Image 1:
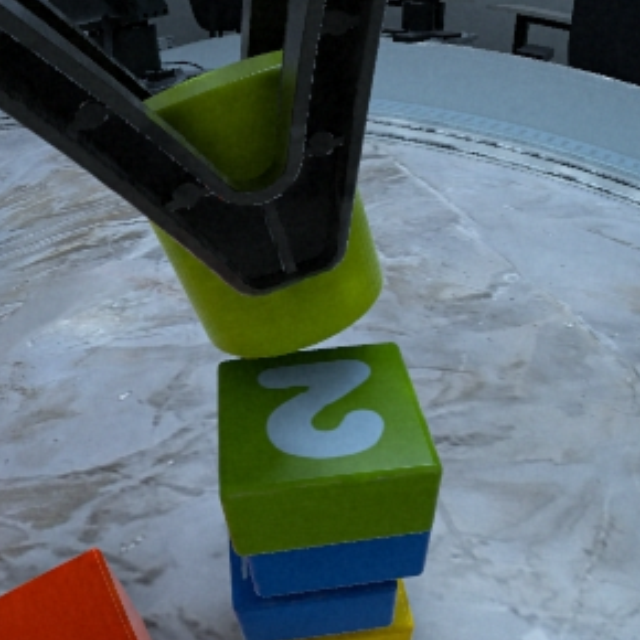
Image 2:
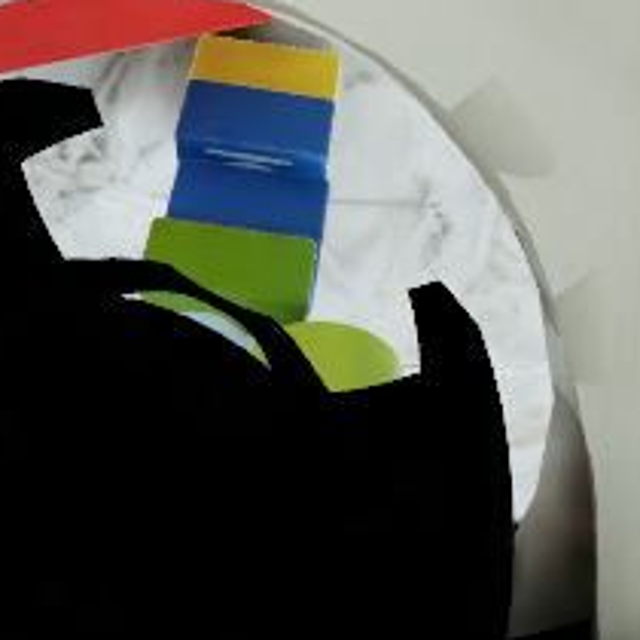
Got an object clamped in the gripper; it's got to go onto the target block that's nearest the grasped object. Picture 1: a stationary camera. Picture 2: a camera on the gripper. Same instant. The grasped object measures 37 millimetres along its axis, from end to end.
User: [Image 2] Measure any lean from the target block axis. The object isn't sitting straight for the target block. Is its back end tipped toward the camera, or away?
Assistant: Toward
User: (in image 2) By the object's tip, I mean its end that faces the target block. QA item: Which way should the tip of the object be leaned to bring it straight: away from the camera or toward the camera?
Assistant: The tip should be leaned 14.5° toward the camera.
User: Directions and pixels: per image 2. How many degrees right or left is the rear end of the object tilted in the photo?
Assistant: 2.8° right.
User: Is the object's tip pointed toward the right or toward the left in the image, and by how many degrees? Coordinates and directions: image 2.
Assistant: Toward the left, 2.8°
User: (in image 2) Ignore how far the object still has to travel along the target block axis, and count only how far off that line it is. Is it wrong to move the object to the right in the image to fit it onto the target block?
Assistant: Yes
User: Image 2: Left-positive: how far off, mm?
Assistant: -18 mm
